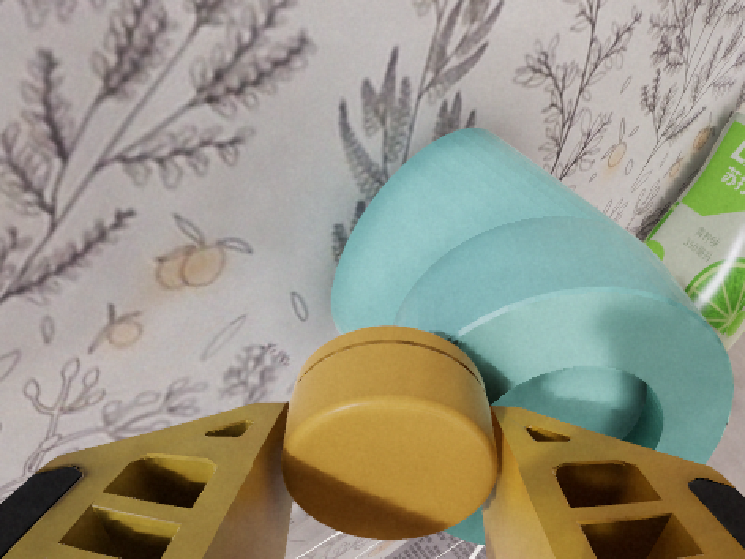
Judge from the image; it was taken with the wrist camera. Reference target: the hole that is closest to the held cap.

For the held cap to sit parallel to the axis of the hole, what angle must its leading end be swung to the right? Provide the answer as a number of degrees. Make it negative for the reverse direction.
1
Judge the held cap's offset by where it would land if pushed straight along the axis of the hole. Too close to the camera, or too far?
Too close.
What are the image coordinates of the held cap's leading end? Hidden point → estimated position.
(389, 403)
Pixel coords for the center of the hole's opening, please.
(567, 445)
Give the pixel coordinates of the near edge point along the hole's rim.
(564, 368)
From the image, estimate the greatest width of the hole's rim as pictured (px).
202 px
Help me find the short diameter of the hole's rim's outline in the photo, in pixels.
135 px
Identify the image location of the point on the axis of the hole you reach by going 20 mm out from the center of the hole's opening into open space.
(593, 533)
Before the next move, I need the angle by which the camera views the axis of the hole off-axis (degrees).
47°
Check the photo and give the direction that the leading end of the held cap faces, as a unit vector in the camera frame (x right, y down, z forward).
[-0.04, -0.40, 0.92]
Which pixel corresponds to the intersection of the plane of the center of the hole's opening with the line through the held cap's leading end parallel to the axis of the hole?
(389, 390)
